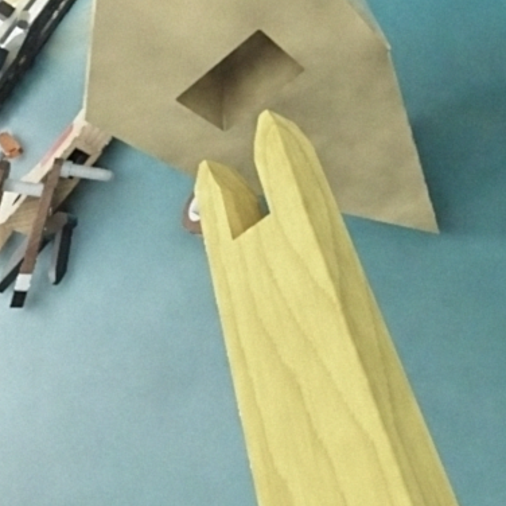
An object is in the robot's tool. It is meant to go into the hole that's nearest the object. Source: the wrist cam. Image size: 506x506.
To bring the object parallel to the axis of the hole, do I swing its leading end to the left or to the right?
right

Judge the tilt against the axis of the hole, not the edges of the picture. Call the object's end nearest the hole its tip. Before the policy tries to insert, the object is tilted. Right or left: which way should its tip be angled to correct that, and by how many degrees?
Right, 9 degrees

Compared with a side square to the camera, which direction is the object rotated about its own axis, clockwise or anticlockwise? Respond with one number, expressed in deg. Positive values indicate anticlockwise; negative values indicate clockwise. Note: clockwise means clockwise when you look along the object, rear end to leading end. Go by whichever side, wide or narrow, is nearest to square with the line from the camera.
36

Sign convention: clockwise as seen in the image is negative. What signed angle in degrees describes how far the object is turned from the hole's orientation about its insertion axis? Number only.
2

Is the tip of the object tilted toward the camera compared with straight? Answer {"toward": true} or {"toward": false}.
{"toward": true}
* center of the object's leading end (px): [246, 142]
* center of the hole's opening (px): [240, 84]
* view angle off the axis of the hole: 38°
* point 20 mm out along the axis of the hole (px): [248, 161]
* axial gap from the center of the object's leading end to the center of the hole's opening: 15.7 mm
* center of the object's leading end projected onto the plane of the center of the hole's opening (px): [240, 84]
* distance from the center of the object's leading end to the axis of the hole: 0.1 mm
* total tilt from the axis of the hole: 13°
